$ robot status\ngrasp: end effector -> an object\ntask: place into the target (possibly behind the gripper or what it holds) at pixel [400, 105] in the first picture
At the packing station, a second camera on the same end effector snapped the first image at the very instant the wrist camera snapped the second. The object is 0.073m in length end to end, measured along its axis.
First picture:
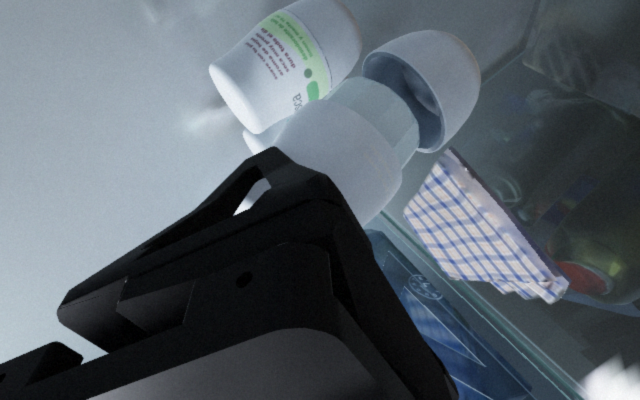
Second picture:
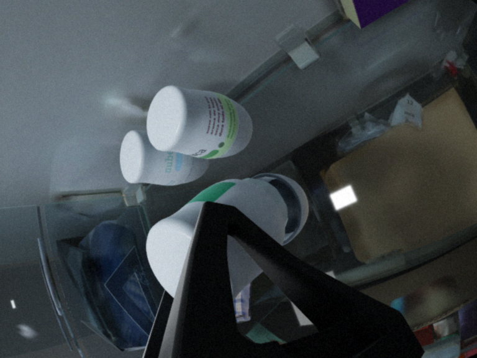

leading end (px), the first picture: (375, 120)
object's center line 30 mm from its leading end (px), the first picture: (336, 164)
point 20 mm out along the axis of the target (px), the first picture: (367, 130)
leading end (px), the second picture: (254, 211)
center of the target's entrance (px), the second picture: (266, 211)
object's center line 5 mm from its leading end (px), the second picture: (251, 214)
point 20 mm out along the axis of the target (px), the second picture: (251, 216)
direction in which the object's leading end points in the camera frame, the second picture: [0.46, -0.23, 0.86]
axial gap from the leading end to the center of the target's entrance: 13 mm
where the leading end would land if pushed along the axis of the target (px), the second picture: (264, 208)
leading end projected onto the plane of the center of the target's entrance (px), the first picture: (396, 104)

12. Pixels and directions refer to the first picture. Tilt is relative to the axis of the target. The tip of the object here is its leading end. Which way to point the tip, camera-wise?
Toward the camera.

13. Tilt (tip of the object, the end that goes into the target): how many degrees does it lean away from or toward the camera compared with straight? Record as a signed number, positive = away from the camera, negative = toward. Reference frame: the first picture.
10°

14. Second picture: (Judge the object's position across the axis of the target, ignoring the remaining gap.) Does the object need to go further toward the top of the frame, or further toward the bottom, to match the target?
Further toward the bottom
